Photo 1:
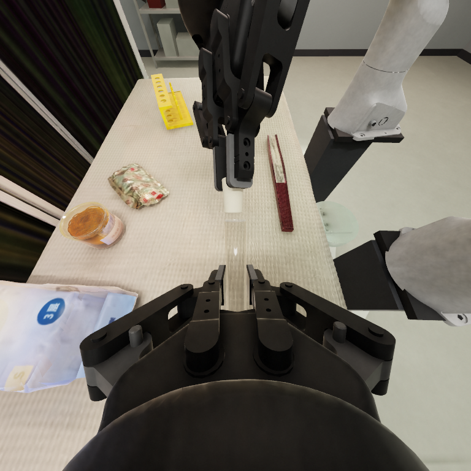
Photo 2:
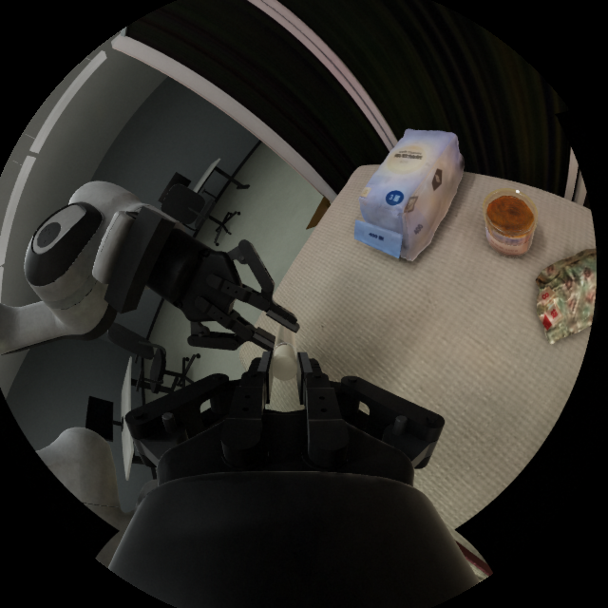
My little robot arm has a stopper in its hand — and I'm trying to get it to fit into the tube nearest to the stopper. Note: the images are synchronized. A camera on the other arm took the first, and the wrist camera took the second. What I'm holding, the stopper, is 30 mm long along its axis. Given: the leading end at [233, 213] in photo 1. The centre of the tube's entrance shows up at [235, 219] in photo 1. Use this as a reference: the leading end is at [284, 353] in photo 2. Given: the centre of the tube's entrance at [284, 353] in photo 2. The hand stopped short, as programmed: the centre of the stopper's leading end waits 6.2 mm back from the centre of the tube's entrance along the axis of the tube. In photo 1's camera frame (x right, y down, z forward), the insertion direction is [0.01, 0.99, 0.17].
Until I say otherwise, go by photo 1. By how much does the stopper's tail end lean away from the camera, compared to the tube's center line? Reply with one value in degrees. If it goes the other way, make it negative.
+1
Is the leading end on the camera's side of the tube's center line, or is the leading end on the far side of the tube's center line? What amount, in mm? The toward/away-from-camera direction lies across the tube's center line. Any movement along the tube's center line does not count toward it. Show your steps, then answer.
Photo 1: leading end at [233, 213], tube at [235, 219]
Photo 2: leading end at [284, 353], tube at [284, 353]
Let g be the gap along the axis, d the offset away from photo 1's camera, and s the offset to the right in photo 1
s ≈ -1.7 mm
In photo 1 it looks 6.1 mm out along the axis: 1.0 g + 0.06 d = 6.1
In photo 2 it looks -0.2 mm across the axis (right is positive): 0.88 d - 0.48 s = -0.2
Solving: g = 6.2 mm, d = -1.2 mm
Answer: Camera's side, 1.2 mm
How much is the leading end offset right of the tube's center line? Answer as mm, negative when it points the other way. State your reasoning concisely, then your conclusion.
Leading end at [233, 213], tube at [235, 219]
Gap along the axis ≈ 6.2 mm
Pushed straight in, it lands at [233, 220]
Its miss has a component of 1.8 px left
Scale that way ≈ 1.08 px/mm
Offset = 1.8 / 1.08 = 1.7 mm
Answer: -1.7
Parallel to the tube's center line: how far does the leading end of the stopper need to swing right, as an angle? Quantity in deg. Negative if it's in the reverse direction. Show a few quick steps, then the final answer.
Leading end at [233, 213]
20 mm back along its center line: [232, 190]
If it were straight, that would be at [233, 190]
The difference has a component of 0.1 px left
At about 1.12 px/mm, that's 0.1 / 1.12 = 0.1 mm
Its tail end leans asin(0.1 / 20) = 0° that way
Answer: 0
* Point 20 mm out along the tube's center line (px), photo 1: [235, 197]
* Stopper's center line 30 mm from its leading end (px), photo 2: [284, 369]
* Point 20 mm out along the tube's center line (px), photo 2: [284, 362]
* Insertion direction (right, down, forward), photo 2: [-0.06, -0.14, 0.99]
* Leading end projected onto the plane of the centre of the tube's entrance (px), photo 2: [284, 351]
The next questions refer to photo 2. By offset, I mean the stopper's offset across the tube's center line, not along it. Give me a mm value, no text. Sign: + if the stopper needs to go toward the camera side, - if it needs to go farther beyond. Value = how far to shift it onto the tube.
-2.0
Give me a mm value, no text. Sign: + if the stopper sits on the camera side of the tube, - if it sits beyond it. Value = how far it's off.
2.0
